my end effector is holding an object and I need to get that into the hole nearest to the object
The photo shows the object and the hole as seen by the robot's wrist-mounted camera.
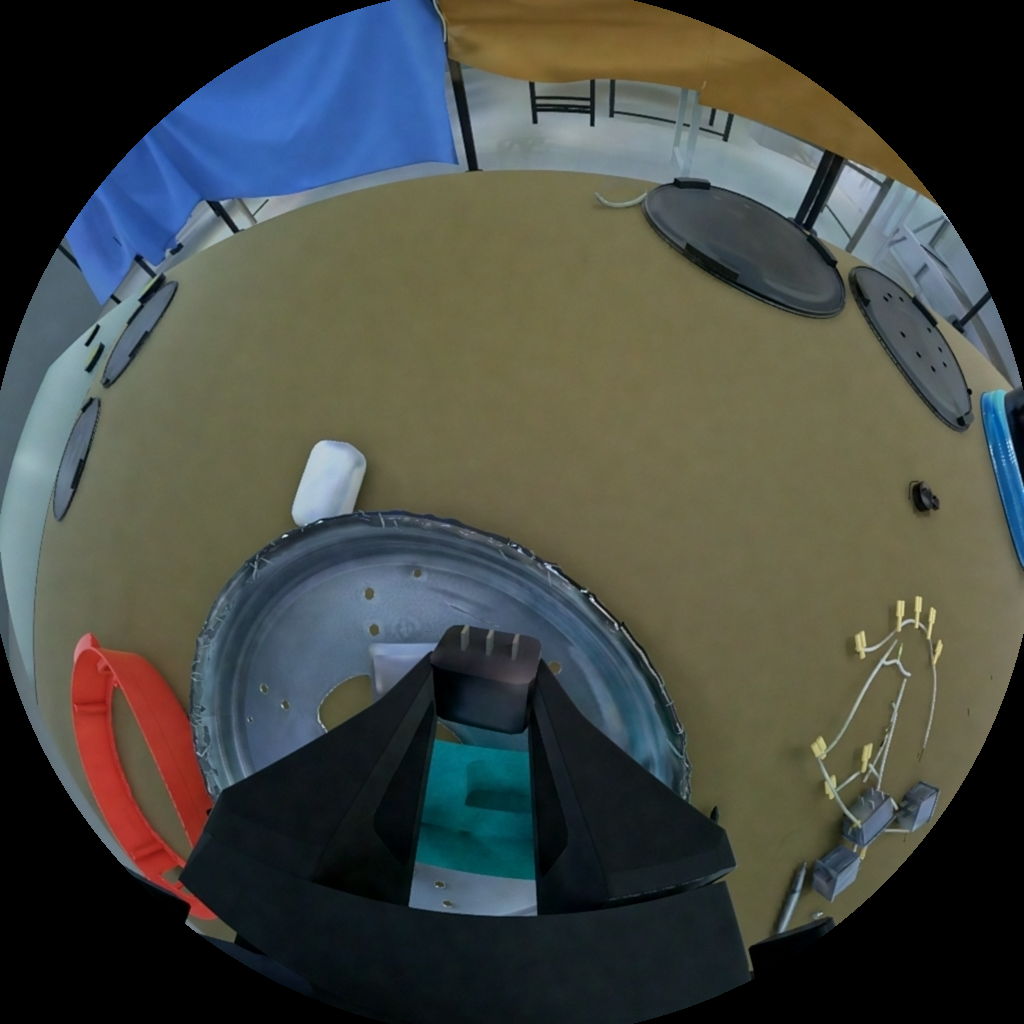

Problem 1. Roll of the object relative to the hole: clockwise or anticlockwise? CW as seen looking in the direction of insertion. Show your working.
Across its leading end, its midline runs from (442, 693) to (531, 711)
Matched to the hole, that would run from (441, 695) to (531, 709)
So it's rolled about 4° clockwise
Answer: clockwise

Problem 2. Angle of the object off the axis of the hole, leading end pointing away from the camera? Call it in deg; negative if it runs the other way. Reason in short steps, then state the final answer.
If it were straight, the object would be seen about 56° from end-on
It's seen about 43° from end-on
Its tail end leans 56 - 43 = 13° nearer to the camera, so its leading end points further from the camera
Answer: 13

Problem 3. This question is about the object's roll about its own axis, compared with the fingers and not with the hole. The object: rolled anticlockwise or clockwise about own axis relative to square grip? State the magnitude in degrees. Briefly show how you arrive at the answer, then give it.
Across its leading end, its midline runs from (442, 693) to (531, 711)
Square in the fingers, that would run from (439, 699) to (531, 704)
So it's rolled about 11° clockwise
Answer: clockwise, 11 degrees

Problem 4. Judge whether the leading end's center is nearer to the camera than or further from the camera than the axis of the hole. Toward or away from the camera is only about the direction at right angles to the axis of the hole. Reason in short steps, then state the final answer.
Leading end at (485, 703), hole at (508, 786)
Gap along the axis ≈ 27.5 mm
Pushed straight in, it lands at (484, 765)
Its miss has a component of 19.8 px further from the camera
Scale that way ≈ 1.99 px/mm
Offset = 19.8 / 1.99 = 9.9 mm
Answer: further

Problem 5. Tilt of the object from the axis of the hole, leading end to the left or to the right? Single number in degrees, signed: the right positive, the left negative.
-1
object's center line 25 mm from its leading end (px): (487, 640)
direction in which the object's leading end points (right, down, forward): [-0.06, 0.95, 0.29]
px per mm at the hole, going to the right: 3.2
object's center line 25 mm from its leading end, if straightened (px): (488, 630)
